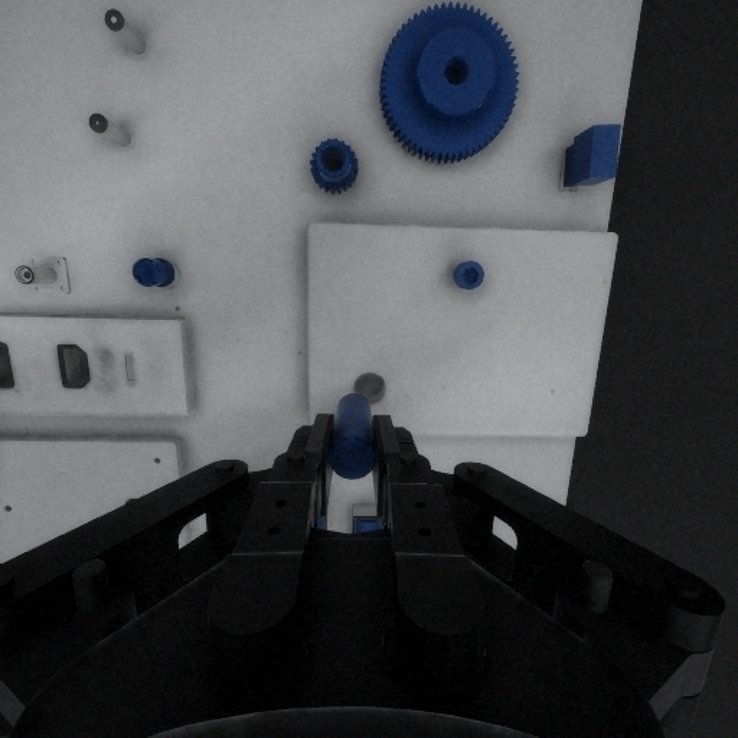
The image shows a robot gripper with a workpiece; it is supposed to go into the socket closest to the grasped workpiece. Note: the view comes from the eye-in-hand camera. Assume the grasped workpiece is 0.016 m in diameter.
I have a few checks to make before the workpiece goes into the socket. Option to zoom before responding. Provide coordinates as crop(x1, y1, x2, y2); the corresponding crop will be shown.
crop(270, 310, 420, 460)
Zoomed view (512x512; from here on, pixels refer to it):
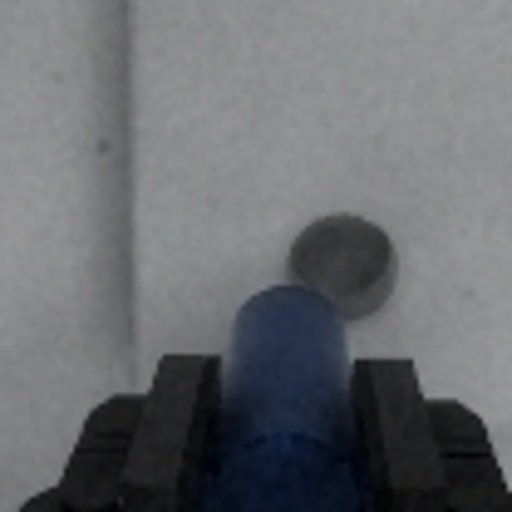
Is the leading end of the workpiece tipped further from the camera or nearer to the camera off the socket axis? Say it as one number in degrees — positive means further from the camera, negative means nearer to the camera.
-1
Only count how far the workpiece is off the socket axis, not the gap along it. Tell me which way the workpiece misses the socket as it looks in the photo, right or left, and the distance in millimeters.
Left, 8.5 millimeters
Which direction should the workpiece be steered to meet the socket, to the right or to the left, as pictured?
It should be steered to the right.
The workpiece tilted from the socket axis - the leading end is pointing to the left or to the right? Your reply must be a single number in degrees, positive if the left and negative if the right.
-1
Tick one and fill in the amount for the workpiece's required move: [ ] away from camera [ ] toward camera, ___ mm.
Toward camera, 3.2 mm
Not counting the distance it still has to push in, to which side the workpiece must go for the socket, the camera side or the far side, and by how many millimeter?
To the camera side, 3.2 mm.
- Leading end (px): (288,340)
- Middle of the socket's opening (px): (342,268)
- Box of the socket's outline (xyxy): [287, 214, 397, 321]
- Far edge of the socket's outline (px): (346,322)
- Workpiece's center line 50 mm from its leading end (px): (284,508)
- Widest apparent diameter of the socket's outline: 111 px
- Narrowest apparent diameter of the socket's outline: 106 px
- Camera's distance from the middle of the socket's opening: 20.6 cm
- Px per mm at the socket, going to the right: 6.6
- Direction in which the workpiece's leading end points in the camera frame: [-0.03, -0.24, 0.97]
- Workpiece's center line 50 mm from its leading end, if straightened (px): (288,500)
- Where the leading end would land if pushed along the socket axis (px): (288,293)
